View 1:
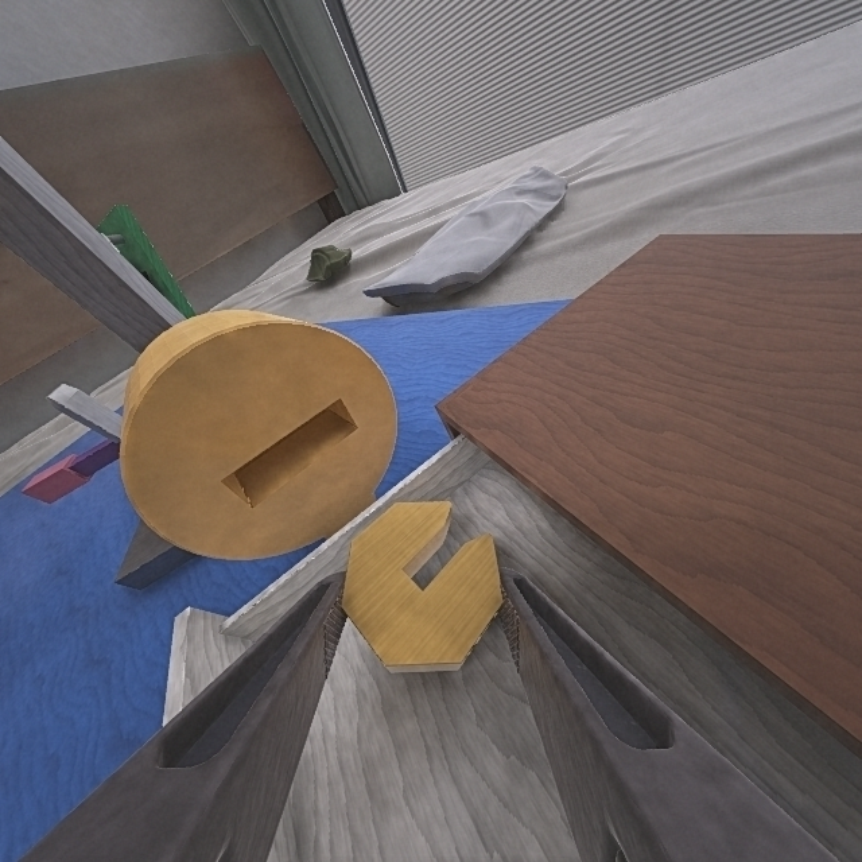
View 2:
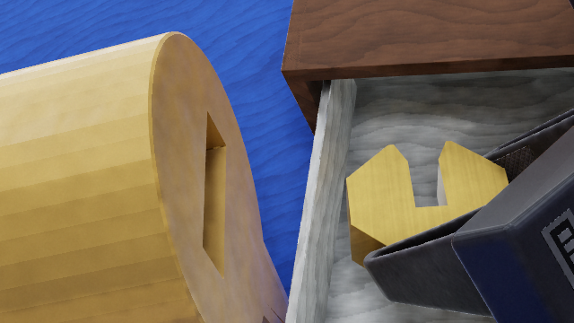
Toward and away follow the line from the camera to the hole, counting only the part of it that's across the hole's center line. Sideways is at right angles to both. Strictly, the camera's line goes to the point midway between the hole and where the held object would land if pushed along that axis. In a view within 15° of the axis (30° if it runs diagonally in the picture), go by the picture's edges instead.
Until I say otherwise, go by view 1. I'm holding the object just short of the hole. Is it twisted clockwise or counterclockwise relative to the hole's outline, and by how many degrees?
Clockwise, 8 degrees.
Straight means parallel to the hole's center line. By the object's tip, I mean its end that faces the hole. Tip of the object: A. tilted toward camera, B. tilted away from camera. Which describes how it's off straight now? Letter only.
A
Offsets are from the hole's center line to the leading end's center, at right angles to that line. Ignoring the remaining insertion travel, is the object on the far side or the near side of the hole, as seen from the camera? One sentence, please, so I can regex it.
It is on the far side.
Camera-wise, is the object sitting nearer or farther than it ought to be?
farther
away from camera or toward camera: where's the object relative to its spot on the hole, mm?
away from camera, 25.5 mm
